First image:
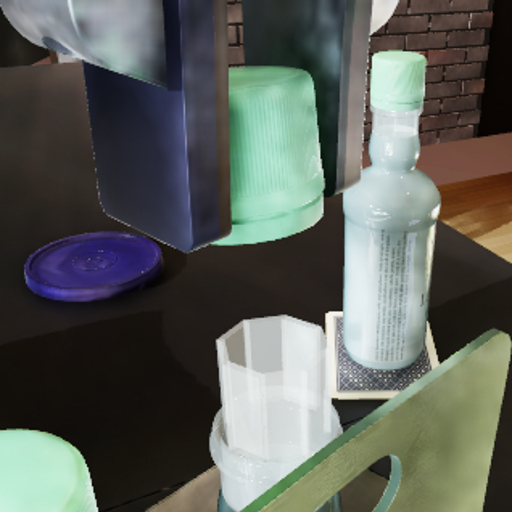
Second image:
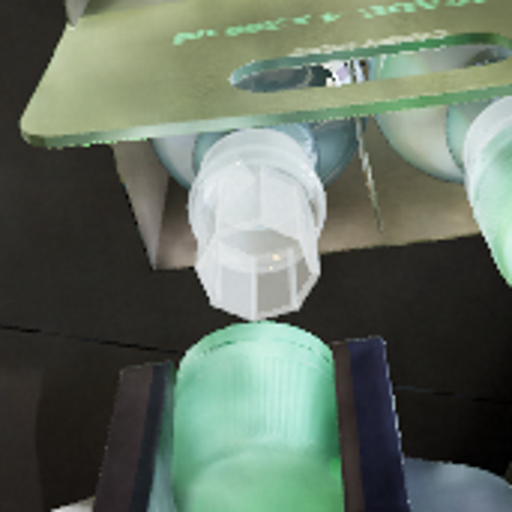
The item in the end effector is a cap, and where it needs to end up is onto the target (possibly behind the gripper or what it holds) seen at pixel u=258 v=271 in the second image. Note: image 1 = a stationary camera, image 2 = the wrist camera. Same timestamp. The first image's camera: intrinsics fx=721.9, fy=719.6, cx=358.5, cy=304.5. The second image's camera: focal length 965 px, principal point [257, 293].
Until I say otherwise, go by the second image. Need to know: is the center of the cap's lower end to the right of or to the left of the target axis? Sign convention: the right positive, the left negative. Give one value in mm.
0
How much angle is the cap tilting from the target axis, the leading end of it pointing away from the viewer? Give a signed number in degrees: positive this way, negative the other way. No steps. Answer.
-6
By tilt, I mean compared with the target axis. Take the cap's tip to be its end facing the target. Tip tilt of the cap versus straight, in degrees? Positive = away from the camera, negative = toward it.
-6°
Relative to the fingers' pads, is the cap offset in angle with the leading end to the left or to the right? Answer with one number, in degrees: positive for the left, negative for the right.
0
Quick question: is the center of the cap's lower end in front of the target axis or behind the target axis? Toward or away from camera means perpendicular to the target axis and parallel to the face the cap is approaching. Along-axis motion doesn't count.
Behind
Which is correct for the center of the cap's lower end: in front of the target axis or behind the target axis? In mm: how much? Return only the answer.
Behind, 6 mm
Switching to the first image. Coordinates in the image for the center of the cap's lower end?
[249, 217]
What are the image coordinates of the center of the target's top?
[273, 344]
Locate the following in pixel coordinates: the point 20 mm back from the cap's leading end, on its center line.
[232, 94]
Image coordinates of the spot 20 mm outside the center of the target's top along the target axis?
[269, 242]
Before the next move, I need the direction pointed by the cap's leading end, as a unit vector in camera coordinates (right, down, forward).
[0.06, 0.89, 0.44]
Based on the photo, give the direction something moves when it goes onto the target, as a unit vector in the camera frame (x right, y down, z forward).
[-0.03, 0.86, 0.50]
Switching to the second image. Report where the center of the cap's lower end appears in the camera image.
[259, 382]
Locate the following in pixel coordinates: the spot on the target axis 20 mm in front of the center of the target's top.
[259, 343]
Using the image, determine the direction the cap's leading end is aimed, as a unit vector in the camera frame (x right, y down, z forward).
[-0.03, -0.64, 0.77]
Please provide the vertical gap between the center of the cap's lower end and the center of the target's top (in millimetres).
22 mm
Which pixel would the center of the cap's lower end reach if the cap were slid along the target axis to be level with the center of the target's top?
[257, 298]
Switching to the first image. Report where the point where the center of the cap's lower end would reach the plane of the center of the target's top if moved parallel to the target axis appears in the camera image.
[255, 331]
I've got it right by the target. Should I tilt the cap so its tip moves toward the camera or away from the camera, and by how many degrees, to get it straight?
Tip away from the camera, 4°
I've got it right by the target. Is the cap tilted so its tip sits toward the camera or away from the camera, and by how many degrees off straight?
Tip toward the camera, 4°
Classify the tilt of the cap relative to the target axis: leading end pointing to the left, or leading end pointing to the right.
Right
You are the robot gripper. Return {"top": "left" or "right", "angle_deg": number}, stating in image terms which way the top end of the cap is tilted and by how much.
{"top": "left", "angle_deg": 4}
